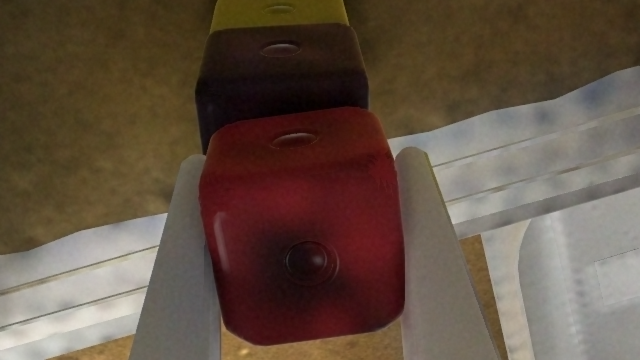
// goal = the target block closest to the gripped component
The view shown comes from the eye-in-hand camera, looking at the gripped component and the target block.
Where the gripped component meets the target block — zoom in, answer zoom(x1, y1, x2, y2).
zoom(110, 10, 460, 360)
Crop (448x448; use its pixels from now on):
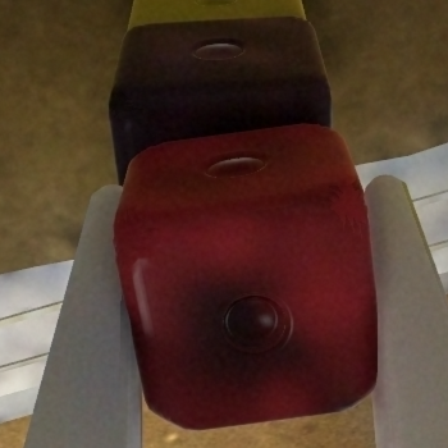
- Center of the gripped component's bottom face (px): (248, 224)
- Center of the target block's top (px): (224, 191)
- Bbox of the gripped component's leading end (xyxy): [131, 116, 356, 324]
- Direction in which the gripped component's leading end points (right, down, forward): [-0.04, -0.39, 0.92]
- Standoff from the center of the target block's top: 4.3 mm
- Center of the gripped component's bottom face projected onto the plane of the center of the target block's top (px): (247, 211)

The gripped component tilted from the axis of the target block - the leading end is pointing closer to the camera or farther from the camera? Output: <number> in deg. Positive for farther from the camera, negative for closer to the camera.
7

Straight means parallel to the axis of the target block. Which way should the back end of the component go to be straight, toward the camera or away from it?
Away from the camera, by 7°.

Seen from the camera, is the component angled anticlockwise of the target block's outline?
Yes

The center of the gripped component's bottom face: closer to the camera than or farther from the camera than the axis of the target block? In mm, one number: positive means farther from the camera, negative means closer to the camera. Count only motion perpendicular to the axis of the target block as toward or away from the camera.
3.8

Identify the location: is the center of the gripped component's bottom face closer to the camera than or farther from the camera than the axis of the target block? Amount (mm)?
Farther, 3.8 mm

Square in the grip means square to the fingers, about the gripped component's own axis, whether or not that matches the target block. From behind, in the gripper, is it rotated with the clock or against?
against

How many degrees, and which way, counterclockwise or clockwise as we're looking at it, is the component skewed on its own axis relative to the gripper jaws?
6 degrees counterclockwise

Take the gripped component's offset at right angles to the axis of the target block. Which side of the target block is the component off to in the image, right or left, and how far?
Right, 3.8 mm

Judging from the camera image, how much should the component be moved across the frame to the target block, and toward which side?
3.8 mm toward the left
